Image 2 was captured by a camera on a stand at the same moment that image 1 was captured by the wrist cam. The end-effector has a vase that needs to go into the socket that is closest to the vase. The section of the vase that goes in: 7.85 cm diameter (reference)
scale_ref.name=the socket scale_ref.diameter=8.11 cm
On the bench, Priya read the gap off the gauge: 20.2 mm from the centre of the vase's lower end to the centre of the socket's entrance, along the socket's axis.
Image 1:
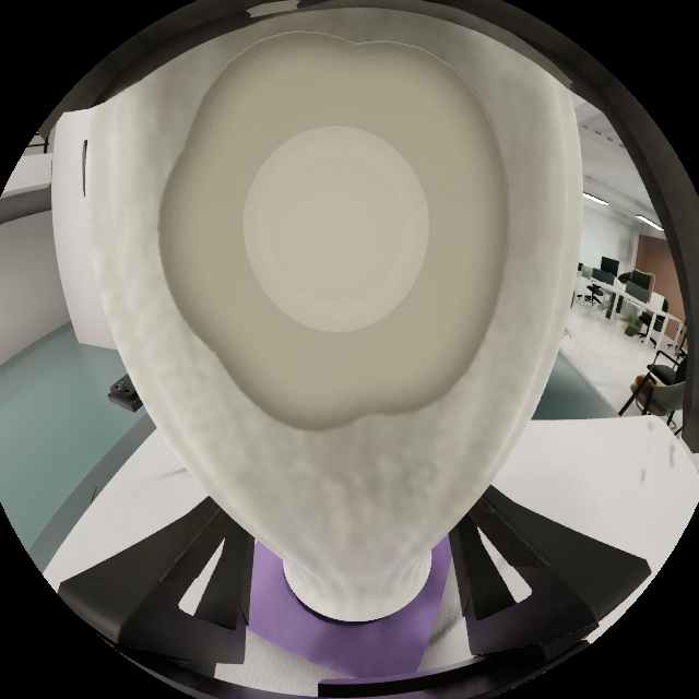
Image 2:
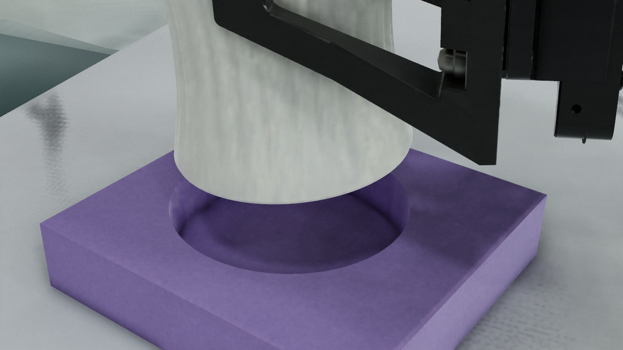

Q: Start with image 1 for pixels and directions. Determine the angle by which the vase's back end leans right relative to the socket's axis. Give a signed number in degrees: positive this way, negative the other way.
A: -1
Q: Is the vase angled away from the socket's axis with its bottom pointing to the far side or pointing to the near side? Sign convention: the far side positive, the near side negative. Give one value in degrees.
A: -5
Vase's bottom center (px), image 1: (357, 554)
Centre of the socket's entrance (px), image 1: (350, 563)
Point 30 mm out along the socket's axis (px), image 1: (348, 549)
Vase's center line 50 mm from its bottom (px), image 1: (353, 508)
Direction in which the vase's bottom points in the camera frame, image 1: [0.05, 0.92, 0.39]
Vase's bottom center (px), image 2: (293, 142)
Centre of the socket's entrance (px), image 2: (289, 200)
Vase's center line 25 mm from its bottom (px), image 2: (286, 73)
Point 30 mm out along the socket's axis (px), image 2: (290, 122)
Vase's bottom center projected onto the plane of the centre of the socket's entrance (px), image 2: (293, 194)
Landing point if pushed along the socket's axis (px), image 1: (357, 563)
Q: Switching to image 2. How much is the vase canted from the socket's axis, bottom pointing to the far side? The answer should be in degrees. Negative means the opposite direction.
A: 0
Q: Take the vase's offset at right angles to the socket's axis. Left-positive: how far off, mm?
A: -1 mm
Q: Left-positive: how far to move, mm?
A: 1 mm
